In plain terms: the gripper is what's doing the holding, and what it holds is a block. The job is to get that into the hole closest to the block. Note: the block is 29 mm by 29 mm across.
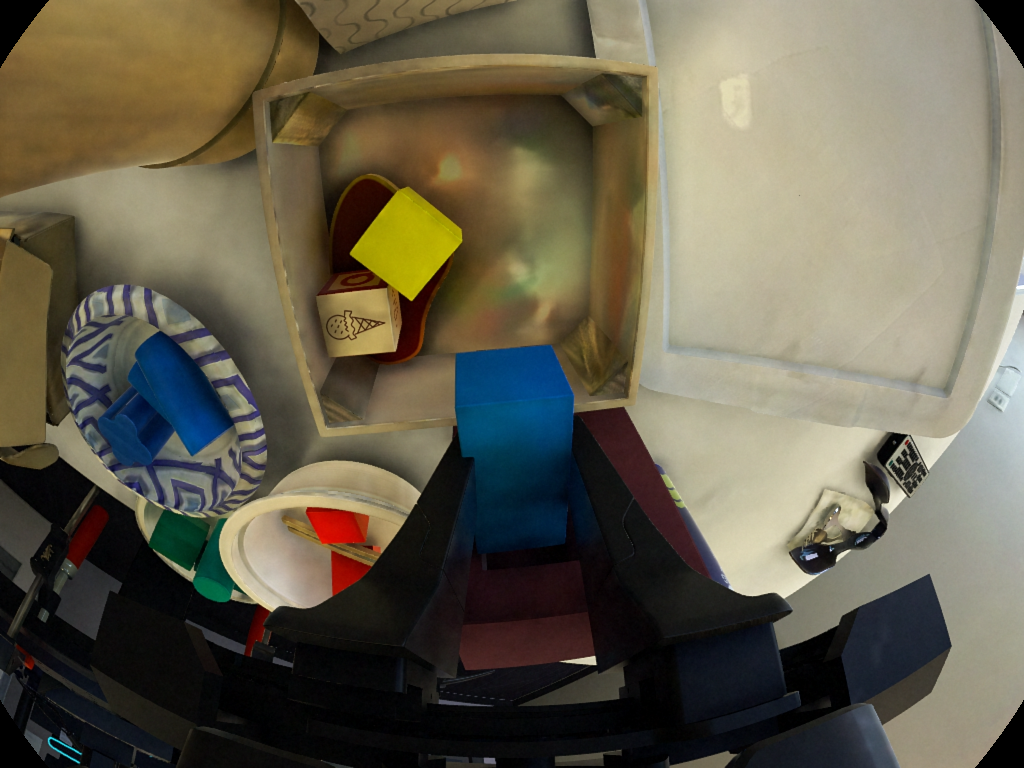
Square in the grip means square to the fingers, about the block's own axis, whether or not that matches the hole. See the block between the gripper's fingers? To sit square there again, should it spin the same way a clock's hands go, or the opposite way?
It should spin the same way as a clock's hands, by 6°.
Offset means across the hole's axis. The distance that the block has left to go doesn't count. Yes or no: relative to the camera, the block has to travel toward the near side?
Yes
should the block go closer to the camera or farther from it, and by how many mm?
closer to the camera, 2.2 mm
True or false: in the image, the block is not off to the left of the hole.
False
